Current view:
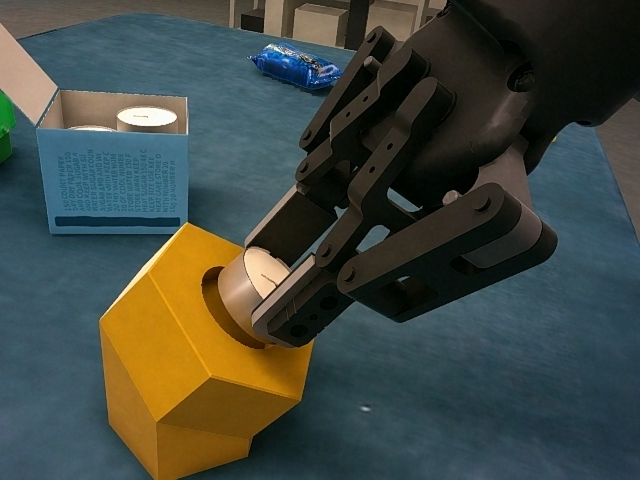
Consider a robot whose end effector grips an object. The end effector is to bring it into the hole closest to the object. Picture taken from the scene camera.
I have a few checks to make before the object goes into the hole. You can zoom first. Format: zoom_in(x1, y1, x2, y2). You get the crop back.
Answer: zoom_in(150, 190, 330, 370)
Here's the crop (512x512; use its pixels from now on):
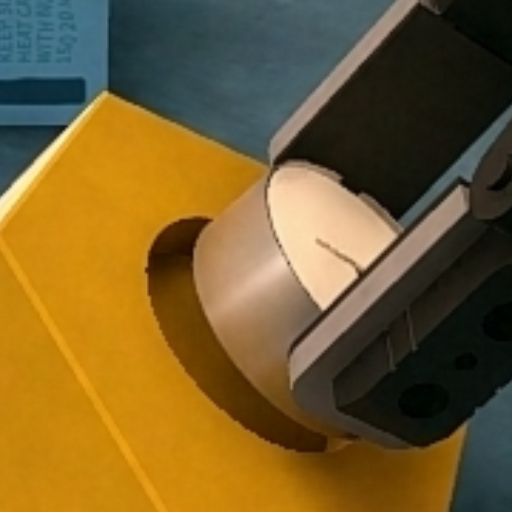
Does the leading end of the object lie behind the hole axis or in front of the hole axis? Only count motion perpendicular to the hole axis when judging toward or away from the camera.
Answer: behind
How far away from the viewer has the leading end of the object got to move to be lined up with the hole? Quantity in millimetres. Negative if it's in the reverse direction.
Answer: -1.6
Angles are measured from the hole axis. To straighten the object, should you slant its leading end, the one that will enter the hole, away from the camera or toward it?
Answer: away
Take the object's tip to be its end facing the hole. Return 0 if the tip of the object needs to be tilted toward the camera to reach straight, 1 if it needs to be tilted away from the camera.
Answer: 1
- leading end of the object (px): [291, 328]
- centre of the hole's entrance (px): [261, 331]
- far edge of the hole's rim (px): [316, 284]
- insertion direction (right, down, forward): [-0.69, 0.61, 0.38]
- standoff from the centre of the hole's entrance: 3.1 mm
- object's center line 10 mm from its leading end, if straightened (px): [337, 287]
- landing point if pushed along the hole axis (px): [277, 340]
